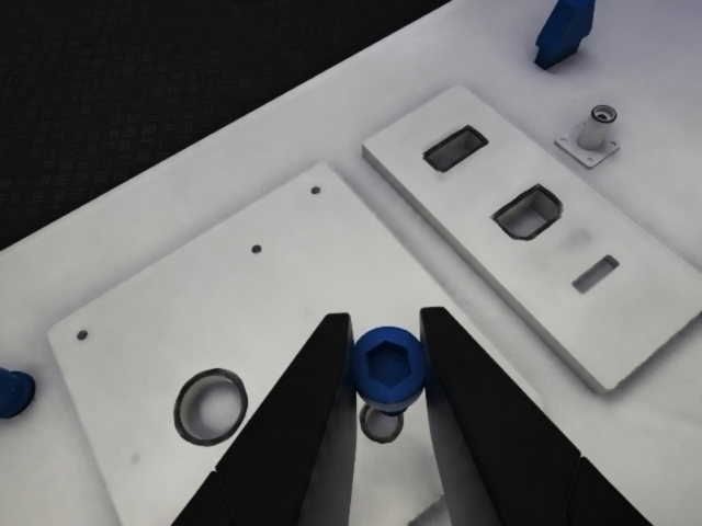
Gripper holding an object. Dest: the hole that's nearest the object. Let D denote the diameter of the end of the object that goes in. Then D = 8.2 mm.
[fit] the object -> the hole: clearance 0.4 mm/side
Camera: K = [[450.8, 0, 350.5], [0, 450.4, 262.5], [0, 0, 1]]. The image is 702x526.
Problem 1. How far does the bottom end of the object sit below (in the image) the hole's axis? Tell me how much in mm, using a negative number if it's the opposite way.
-0.2

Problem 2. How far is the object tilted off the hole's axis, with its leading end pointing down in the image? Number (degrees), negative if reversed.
0

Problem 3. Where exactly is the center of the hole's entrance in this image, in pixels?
(381, 419)

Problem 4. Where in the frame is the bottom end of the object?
(391, 396)

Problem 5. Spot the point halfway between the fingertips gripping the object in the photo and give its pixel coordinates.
(382, 332)

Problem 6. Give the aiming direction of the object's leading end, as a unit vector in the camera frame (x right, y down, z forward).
[0.10, 0.46, 0.88]

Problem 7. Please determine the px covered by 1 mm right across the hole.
3.6

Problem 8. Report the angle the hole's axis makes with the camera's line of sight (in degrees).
8°

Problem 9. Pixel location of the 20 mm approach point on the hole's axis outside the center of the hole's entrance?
(379, 406)

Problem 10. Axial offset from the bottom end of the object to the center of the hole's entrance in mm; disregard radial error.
Hard to tell when looking along the axis: roughly 19 to 33 mm. A look from the side would help.

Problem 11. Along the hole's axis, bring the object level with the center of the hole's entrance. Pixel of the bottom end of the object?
(391, 418)
